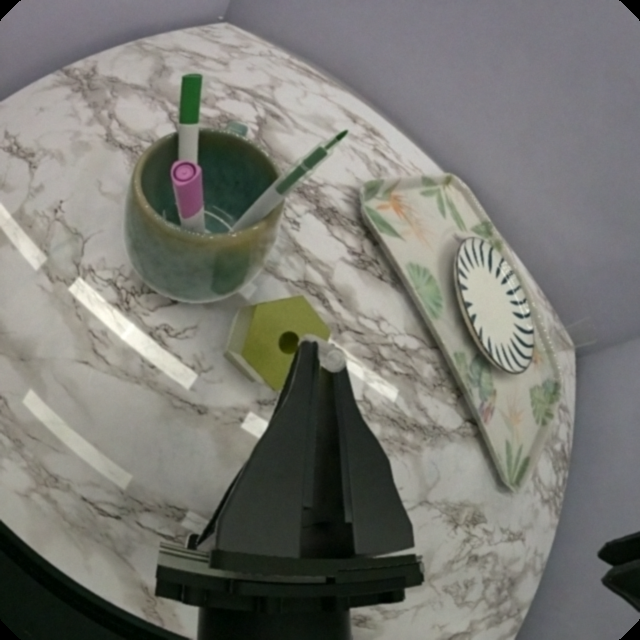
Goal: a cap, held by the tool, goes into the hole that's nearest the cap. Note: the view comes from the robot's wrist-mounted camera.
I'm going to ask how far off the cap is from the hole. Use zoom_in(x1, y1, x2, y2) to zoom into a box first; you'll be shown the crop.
zoom_in(210, 270, 370, 430)
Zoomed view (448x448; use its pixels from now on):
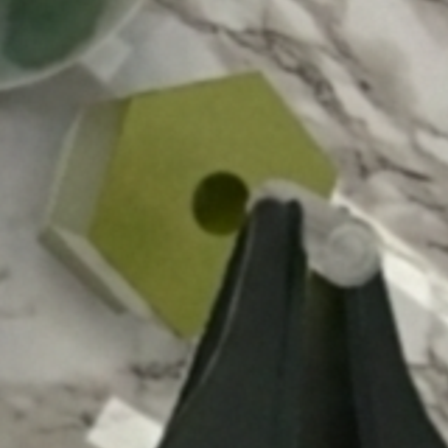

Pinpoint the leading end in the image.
(276, 208)

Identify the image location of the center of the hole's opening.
(222, 203)

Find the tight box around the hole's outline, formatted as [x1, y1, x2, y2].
[191, 171, 251, 236]

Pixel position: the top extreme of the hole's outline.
(227, 171)

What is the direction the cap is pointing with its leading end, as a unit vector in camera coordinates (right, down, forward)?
[-0.27, -0.06, 0.96]

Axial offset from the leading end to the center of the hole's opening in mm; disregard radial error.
33 mm

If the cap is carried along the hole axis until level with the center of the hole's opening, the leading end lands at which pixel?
(201, 197)

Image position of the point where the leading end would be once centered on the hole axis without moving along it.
(300, 216)

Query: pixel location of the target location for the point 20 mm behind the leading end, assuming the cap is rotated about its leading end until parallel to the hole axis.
(337, 217)

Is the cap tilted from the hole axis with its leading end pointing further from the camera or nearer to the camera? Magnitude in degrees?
13° further

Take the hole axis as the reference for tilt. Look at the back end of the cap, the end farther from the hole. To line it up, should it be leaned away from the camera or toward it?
Away

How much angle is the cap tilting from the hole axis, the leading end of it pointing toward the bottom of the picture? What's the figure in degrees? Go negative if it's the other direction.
-6

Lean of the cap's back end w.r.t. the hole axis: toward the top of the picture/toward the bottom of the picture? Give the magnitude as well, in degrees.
6° down

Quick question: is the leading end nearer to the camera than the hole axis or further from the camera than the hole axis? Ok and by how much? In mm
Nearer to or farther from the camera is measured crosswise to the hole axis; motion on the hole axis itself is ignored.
5 mm nearer

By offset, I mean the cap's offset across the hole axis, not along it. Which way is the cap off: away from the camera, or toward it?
toward
